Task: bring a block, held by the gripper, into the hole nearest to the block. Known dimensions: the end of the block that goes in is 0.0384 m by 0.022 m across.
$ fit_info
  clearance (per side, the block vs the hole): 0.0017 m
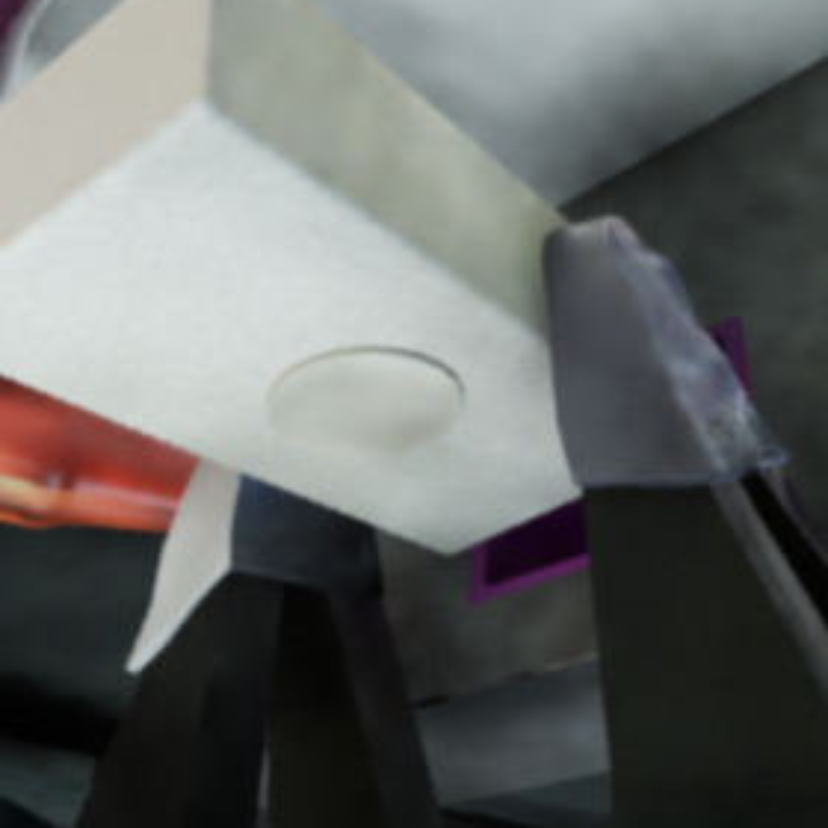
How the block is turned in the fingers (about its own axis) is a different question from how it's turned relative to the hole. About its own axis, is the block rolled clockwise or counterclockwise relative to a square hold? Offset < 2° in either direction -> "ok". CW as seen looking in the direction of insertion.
counterclockwise

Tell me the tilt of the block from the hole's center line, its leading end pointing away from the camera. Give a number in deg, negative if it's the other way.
7

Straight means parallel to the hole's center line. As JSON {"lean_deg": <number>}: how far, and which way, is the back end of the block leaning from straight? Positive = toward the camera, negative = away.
{"lean_deg": 7}

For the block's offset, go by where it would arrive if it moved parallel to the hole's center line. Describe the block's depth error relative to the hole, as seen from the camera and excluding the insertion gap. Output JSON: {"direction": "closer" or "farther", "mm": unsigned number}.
{"direction": "closer", "mm": 1.5}

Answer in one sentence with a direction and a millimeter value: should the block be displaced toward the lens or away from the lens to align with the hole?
It should be displaced 1.5 mm away from the lens.

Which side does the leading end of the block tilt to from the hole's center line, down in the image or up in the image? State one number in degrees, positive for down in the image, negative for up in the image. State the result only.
-1

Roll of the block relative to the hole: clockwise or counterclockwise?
counterclockwise
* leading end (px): [555, 430]
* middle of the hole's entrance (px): [601, 463]
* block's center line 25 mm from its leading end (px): [427, 354]
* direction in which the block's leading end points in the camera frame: [0.57, 0.40, 0.72]
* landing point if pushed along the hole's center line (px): [609, 465]
